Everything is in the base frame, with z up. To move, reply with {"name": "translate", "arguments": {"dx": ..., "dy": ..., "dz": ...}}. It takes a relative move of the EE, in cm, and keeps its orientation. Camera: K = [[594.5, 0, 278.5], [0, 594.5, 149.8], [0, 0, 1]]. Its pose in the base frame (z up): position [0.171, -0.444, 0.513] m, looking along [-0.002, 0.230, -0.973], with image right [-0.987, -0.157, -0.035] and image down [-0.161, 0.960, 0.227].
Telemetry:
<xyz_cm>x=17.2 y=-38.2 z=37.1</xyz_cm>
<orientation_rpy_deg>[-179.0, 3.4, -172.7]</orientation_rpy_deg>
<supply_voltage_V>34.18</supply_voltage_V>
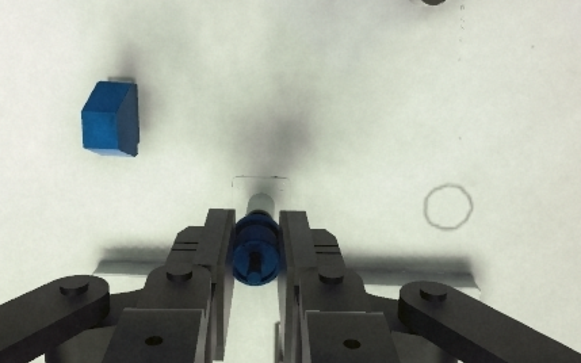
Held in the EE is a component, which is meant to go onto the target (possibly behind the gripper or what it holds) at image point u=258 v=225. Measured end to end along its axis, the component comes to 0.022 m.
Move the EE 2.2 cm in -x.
{"name": "translate", "arguments": {"dx": -2.2, "dy": 0.0, "dz": 0.0}}
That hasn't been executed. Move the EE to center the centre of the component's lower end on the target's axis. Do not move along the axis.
{"name": "translate", "arguments": {"dx": 0.0, "dy": -0.3, "dz": 0.0}}
